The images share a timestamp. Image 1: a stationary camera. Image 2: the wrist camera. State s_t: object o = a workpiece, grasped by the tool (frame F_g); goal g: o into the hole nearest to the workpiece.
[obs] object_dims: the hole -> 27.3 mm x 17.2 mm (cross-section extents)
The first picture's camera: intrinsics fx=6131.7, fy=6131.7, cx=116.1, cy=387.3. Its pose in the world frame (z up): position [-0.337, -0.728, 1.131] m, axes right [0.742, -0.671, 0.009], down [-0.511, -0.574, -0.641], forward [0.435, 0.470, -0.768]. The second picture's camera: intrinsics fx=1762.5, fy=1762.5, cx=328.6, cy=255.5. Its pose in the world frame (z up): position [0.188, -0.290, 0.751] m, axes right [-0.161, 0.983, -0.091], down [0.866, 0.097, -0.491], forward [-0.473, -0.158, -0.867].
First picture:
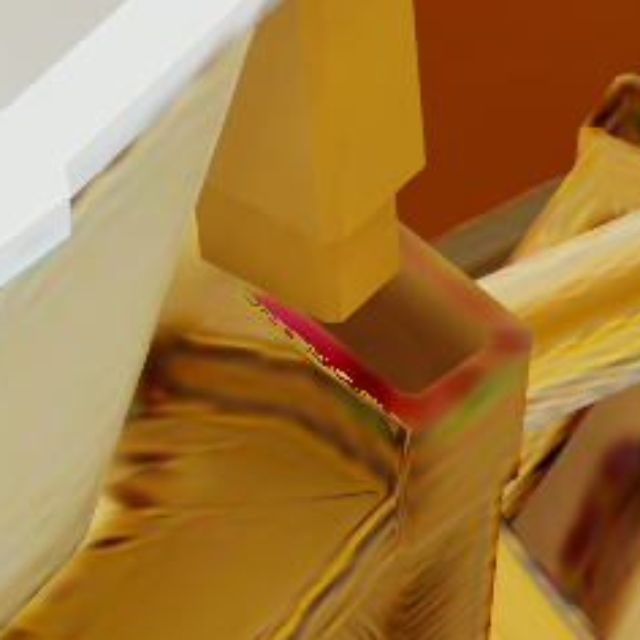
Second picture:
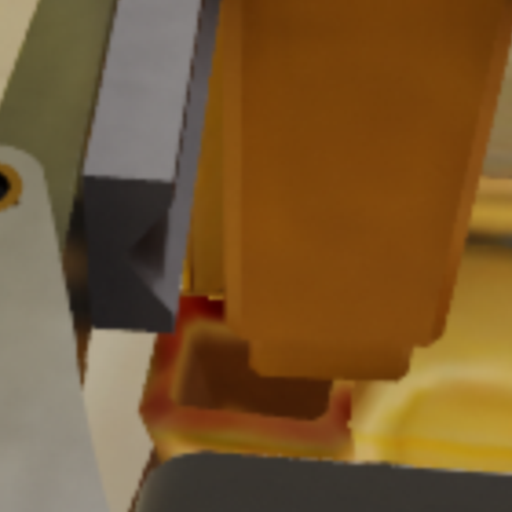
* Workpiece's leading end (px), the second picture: (330,335)
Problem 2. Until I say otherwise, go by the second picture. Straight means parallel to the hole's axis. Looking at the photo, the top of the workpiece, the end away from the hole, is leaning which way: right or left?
right
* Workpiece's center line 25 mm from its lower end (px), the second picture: (337,263)
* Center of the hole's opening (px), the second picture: (254,367)
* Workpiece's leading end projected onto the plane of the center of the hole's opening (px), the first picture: (297,280)
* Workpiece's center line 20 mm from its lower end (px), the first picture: (288,151)
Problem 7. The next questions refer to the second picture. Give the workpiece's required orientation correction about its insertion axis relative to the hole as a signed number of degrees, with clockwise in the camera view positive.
7.7°
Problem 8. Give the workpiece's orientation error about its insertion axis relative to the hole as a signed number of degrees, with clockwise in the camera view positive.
-7.7°
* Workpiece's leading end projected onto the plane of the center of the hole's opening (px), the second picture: (332,348)
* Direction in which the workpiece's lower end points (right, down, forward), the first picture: [0.09, 0.71, 0.70]
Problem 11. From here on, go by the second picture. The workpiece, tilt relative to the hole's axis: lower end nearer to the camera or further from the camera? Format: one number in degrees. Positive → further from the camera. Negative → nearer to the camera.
2.4
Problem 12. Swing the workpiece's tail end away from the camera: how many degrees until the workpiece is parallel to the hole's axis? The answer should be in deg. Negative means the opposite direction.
2.4
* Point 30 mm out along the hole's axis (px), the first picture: (396,168)
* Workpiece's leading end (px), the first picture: (299,257)
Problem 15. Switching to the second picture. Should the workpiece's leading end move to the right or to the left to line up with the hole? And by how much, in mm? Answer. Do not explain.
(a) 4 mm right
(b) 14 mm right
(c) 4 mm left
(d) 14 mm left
d
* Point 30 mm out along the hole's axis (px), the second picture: (229,282)
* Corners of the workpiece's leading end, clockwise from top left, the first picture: (190,253), (263,188), (408,262), (335,328)
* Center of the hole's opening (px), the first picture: (386,313)
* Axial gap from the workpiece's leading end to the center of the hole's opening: 5 mm
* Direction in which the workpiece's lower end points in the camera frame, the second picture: [-0.05, 0.48, 0.87]
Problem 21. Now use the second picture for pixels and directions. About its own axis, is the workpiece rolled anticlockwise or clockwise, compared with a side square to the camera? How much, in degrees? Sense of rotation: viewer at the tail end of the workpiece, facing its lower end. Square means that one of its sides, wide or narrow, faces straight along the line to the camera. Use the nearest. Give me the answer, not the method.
3.9 degrees anticlockwise
